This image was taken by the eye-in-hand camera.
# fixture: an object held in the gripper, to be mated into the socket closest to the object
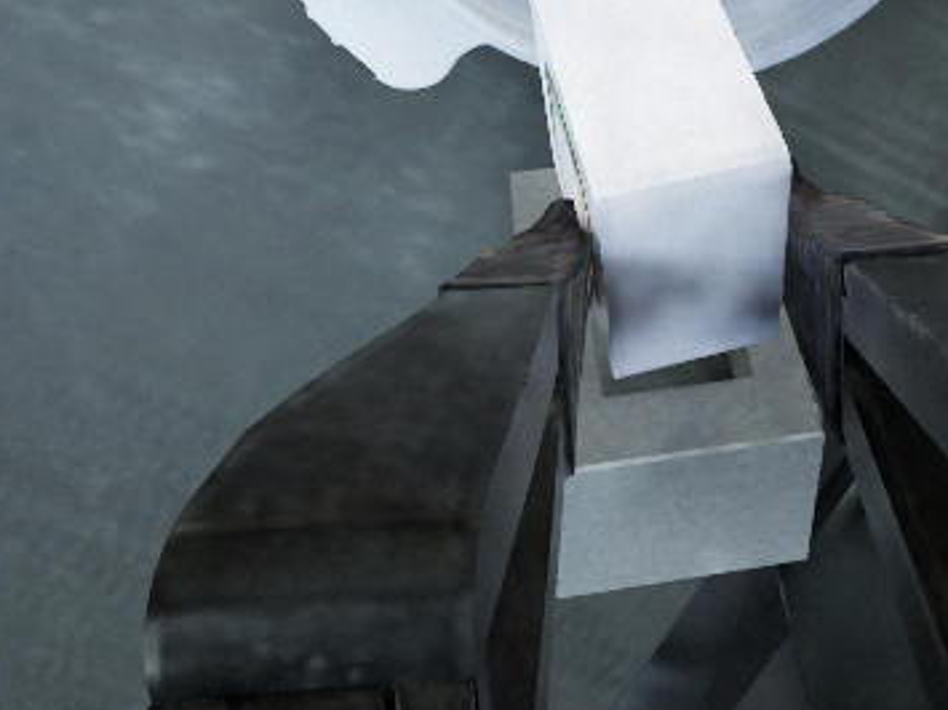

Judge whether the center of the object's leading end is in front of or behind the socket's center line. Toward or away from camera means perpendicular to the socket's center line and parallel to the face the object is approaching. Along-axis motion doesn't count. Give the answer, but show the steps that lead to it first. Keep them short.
Leading end at [658, 247], socket at [658, 284]
Gap along the axis ≈ 32.6 mm
Pushed straight in, it lands at [662, 379]
Its miss has a component of 95.3 px toward the viewer
Scale that way ≈ 5.05 px/mm
Offset = 95.3 / 5.05 = 18.9 mm
Final answer: In front

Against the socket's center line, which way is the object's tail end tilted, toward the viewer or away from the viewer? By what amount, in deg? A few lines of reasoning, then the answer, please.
Leading end at [658, 247]
30 mm back along its center line: [650, 99]
If it were straight, that would be at [654, 88]
The difference has a component of 9.8 px toward the viewer
At about 5.63 px/mm, that's 9.8 / 5.63 = 1.7 mm
Its tail end leans asin(1.7 / 30) = 3° that way, so its leading end points away from the viewer
Final answer: Toward, 3°

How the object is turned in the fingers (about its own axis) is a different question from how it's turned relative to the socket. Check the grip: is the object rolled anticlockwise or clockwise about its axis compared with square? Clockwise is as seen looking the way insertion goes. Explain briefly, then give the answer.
Across its leading end, its midline runs from [582, 265] to [733, 229]
Square in the fingers, that would run from [580, 253] to [736, 240]
So it's rolled about 11° anticlockwise
Final answer: Anticlockwise

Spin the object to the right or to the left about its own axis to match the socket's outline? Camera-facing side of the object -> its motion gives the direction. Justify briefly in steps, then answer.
Across its leading end, its midline runs from [582, 265] to [733, 229]
Matched to the socket, that would run from [581, 258] to [735, 235]
So it's rolled about 6° to the right
Final answer: Left

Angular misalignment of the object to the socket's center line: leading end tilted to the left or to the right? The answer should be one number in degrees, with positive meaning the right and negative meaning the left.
1

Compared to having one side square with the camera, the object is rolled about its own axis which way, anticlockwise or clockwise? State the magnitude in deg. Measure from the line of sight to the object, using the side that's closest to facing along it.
Anticlockwise, 13°

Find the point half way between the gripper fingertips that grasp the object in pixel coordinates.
[675, 210]

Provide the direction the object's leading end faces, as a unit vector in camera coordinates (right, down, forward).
[0.04, 0.68, 0.73]

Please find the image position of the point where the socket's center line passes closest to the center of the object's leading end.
[654, 149]

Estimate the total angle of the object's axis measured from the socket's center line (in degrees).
3°
